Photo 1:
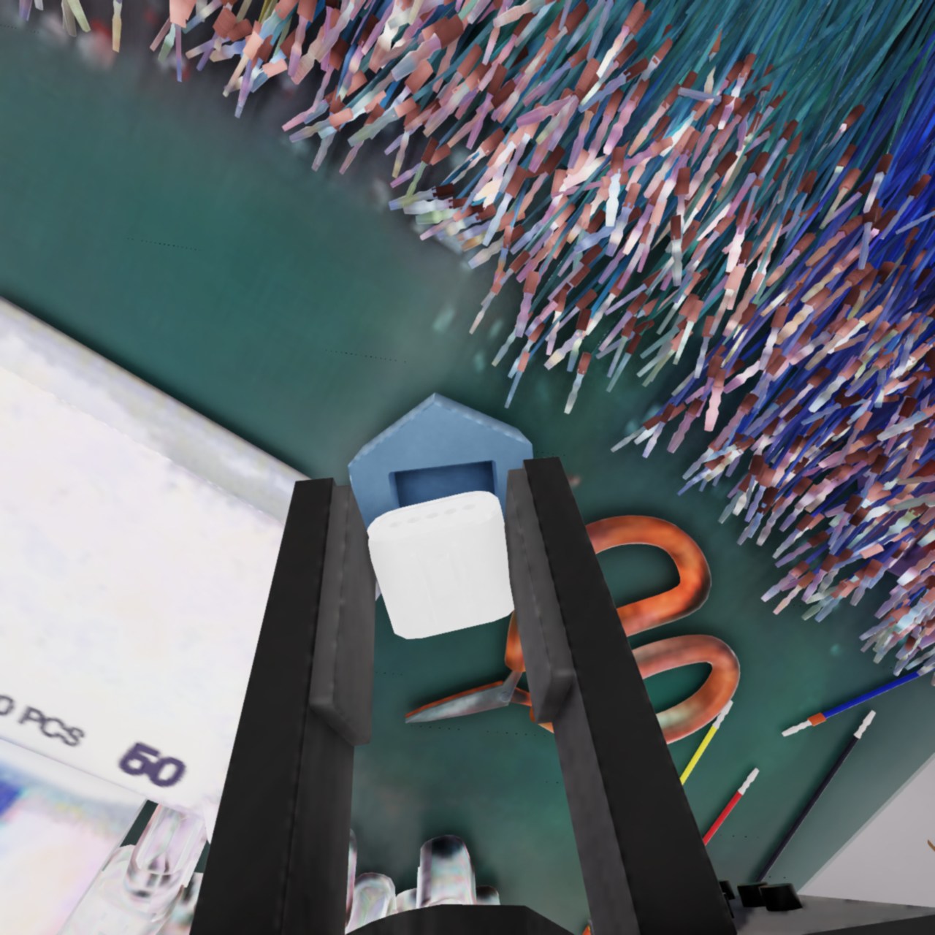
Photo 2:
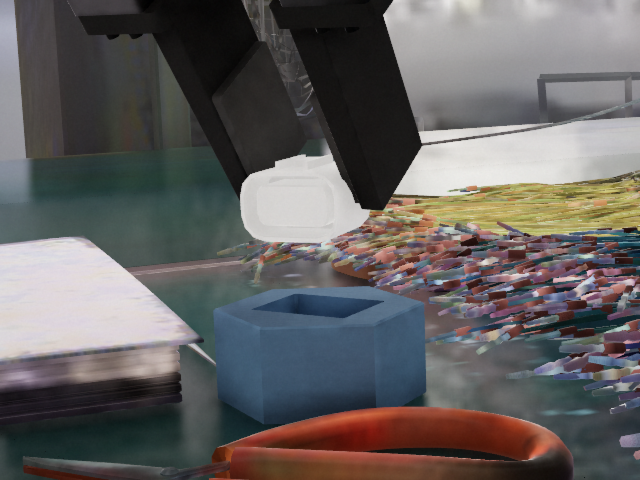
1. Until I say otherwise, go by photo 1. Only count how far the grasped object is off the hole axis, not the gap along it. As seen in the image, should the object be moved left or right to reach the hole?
Right
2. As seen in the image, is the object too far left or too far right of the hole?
Too far left
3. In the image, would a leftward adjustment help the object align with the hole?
No
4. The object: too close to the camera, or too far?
Too far
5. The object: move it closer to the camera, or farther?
Closer
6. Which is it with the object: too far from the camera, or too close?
Too far from the camera, 2.3 mm.
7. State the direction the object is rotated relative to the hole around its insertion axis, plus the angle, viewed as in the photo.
counterclockwise, 7°
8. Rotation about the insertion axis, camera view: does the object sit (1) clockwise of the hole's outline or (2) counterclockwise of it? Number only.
2
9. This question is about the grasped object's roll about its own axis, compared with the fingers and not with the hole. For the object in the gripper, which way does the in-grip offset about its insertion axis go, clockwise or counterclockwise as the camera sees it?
counterclockwise
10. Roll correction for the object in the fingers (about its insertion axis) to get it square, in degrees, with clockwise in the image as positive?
8°
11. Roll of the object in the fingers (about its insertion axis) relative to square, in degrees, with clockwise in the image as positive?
-8°
